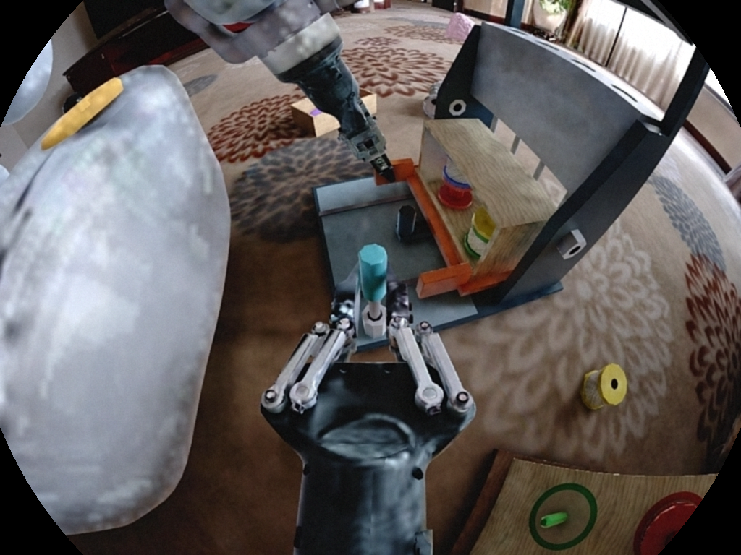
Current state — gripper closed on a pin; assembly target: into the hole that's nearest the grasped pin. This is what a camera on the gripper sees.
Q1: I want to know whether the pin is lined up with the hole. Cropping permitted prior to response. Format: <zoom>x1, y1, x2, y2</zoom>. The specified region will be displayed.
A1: <zoom>320, 260, 420, 360</zoom>
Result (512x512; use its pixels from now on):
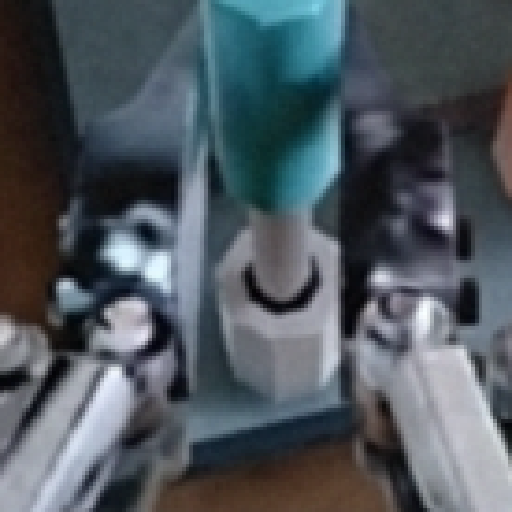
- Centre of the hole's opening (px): (282, 278)
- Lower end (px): (282, 288)
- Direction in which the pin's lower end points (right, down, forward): [0.03, 0.58, 0.81]
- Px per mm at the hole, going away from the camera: 5.3
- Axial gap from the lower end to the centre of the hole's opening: 2 mm
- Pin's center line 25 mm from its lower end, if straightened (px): (280, 231)
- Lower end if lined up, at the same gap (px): (282, 275)
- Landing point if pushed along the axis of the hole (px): (282, 292)
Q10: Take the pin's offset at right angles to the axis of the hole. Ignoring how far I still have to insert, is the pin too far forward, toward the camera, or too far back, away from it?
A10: It's too far forward.
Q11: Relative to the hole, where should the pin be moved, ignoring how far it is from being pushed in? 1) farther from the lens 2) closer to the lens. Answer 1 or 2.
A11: 1
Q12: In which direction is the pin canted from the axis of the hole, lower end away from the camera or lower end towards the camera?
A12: Towards
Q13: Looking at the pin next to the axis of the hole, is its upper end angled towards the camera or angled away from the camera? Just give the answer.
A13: Away
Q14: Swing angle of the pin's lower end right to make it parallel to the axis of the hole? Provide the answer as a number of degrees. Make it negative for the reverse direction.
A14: 0
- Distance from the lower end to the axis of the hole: 3 mm
